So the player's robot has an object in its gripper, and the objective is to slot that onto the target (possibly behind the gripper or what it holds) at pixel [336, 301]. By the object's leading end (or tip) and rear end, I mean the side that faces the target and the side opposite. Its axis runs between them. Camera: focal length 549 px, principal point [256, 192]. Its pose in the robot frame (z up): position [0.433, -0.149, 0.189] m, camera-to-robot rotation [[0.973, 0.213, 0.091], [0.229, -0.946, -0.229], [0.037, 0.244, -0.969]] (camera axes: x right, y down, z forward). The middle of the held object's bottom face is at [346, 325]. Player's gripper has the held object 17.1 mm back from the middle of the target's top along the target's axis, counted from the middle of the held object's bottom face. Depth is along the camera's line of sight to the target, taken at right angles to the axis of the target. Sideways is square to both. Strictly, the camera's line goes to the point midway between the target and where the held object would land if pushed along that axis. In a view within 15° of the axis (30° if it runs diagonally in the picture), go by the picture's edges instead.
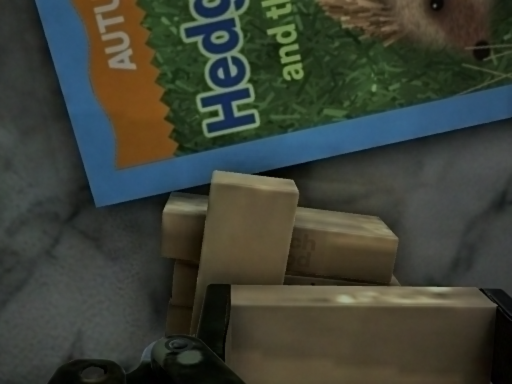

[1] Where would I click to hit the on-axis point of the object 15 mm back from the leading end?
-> [356, 348]

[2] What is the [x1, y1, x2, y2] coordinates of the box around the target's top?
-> [270, 273, 404, 327]

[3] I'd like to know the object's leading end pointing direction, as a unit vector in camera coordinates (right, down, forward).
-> [-0.01, -0.17, 0.99]

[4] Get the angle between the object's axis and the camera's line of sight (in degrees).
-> 25°

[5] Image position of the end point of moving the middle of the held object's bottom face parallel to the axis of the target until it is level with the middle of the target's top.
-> [336, 300]

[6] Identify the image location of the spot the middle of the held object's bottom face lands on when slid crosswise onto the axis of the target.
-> [347, 326]

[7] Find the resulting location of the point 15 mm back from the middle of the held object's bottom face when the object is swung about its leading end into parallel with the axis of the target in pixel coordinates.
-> [357, 352]

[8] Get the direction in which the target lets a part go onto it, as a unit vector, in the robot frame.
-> [0.00, 0.00, -1.00]

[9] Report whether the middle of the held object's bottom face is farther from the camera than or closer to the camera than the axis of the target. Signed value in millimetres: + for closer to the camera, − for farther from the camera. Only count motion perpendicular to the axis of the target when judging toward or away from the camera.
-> 0.2

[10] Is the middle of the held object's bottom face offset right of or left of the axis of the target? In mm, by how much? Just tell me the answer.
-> Left, 0.2 mm

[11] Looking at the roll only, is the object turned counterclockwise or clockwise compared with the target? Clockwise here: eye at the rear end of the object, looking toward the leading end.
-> Counterclockwise

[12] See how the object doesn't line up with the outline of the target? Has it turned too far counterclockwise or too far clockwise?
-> counterclockwise

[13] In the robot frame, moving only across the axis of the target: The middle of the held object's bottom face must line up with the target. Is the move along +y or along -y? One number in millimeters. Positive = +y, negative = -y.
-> -0.1

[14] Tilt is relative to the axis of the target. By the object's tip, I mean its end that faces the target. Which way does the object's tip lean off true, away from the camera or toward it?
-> Away

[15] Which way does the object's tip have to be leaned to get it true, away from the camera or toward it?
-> Toward

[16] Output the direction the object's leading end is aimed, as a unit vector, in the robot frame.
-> [0.04, -0.07, -1.00]

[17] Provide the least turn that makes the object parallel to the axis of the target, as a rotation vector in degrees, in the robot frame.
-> [4, 2, 0]
